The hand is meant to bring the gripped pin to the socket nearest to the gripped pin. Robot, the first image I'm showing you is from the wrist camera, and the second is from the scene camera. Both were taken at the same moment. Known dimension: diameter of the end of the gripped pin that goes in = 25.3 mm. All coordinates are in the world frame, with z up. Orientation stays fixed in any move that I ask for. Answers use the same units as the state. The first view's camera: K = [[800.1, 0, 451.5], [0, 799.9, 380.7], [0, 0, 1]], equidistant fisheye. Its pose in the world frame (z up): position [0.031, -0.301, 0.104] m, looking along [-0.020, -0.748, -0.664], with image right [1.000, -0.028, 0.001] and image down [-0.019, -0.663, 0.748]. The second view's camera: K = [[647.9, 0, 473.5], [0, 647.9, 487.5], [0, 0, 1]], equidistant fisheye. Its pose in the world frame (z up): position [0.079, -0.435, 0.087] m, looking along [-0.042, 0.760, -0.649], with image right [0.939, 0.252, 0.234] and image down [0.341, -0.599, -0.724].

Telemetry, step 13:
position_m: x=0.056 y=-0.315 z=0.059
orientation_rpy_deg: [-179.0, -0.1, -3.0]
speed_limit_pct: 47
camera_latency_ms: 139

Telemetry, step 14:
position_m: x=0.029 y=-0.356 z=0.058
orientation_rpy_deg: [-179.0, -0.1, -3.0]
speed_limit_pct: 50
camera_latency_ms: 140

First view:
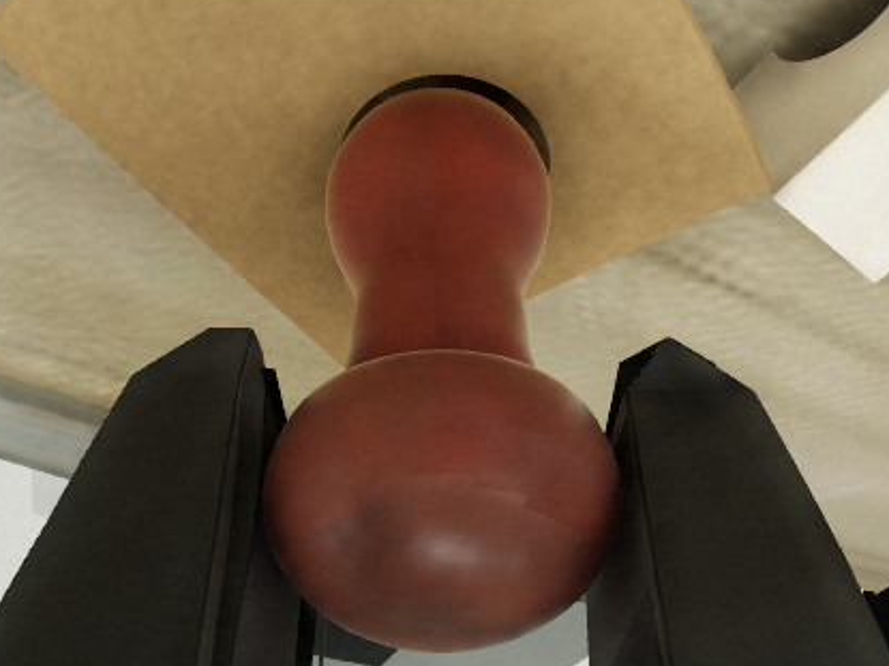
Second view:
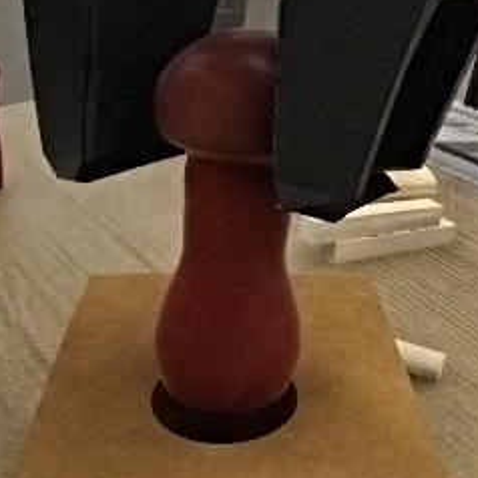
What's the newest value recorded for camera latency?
140 ms
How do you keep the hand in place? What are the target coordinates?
x=0.029 y=-0.356 z=0.058
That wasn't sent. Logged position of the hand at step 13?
x=0.056 y=-0.315 z=0.059
